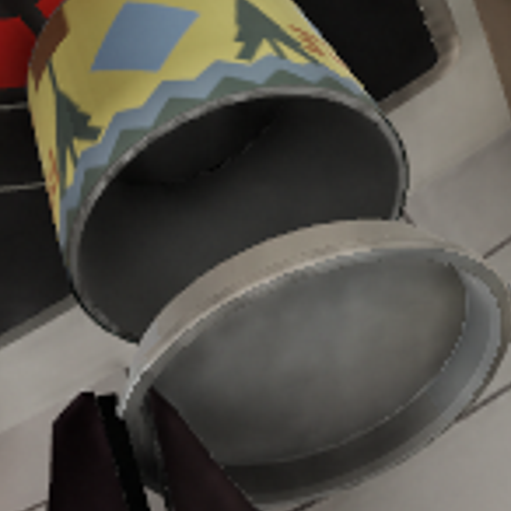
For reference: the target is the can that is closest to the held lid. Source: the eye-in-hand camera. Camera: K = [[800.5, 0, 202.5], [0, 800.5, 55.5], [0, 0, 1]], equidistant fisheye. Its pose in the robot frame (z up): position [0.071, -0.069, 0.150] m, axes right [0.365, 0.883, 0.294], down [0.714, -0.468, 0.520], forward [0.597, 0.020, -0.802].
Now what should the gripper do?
Tilt the held lid's rear end 5° away from the viewer, pivoting on its leading end. Shift the held lid 6.7 mm toward the viewer. Then push it straight in.

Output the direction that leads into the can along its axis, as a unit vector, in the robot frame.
[0.00, 0.00, -1.00]

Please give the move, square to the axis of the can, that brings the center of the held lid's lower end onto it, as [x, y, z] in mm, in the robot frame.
[-6.7, 0.2, 0.0]

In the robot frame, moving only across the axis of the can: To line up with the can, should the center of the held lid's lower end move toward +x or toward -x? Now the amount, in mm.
-x, 6.7 mm

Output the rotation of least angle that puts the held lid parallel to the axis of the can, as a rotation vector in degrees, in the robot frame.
[-2, 5, 0]

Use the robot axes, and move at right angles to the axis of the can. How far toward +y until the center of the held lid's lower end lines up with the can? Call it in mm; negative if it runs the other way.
0.2

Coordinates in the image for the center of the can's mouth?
(247, 236)

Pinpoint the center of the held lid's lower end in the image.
(306, 356)

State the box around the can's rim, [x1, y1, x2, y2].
[80, 96, 397, 344]

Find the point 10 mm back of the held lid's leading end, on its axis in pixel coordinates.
(328, 403)

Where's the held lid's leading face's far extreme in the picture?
(345, 433)

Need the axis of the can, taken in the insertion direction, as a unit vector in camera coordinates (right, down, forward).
[-0.29, -0.52, 0.80]

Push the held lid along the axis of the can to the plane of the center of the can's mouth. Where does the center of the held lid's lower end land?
(258, 258)

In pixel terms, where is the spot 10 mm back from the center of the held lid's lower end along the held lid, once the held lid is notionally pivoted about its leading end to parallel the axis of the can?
(331, 405)
